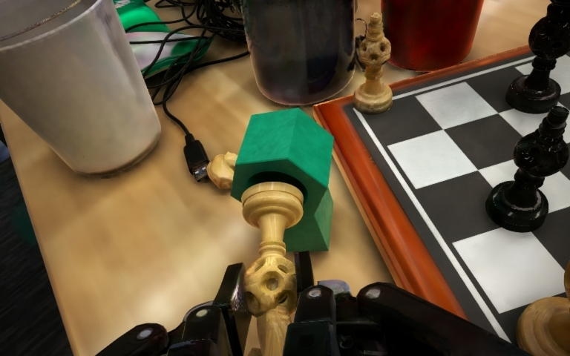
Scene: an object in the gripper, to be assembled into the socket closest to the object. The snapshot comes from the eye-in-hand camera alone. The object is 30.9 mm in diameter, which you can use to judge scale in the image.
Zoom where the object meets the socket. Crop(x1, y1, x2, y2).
crop(140, 96, 400, 356)
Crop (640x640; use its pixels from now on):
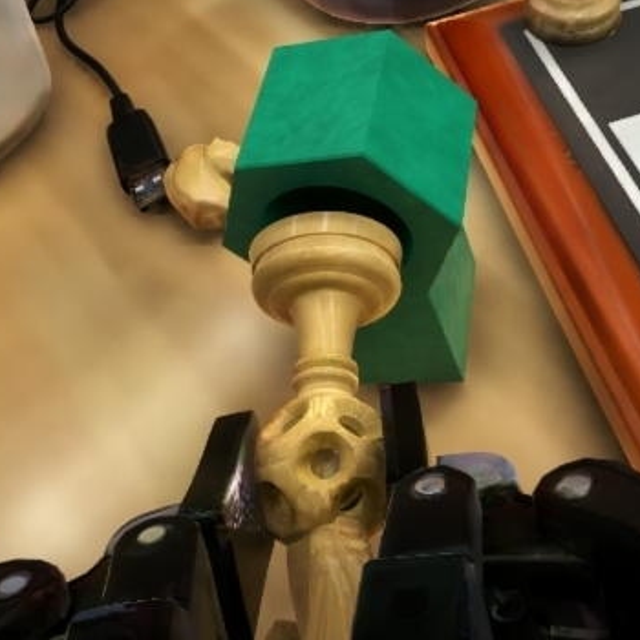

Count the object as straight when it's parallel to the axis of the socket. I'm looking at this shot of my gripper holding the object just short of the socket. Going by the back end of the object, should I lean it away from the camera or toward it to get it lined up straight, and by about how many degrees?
Toward the camera, 2.9°

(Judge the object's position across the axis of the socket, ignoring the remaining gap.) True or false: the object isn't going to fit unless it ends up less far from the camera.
True

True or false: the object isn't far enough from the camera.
False

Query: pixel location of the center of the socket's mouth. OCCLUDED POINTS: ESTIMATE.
(336, 237)

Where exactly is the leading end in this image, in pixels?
(325, 255)

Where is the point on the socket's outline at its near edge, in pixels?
(347, 188)

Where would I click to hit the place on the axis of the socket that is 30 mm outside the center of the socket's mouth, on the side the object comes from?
(307, 364)

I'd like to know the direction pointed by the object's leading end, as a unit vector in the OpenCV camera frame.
[-0.03, -0.81, 0.58]

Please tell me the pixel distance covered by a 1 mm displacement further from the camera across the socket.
3.0

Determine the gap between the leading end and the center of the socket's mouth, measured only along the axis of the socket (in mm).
3

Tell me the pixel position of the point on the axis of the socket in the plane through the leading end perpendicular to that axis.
(333, 250)

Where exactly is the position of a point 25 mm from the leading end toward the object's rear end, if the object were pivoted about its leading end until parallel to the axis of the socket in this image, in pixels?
(301, 360)

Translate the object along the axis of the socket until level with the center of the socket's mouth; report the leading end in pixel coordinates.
(328, 242)
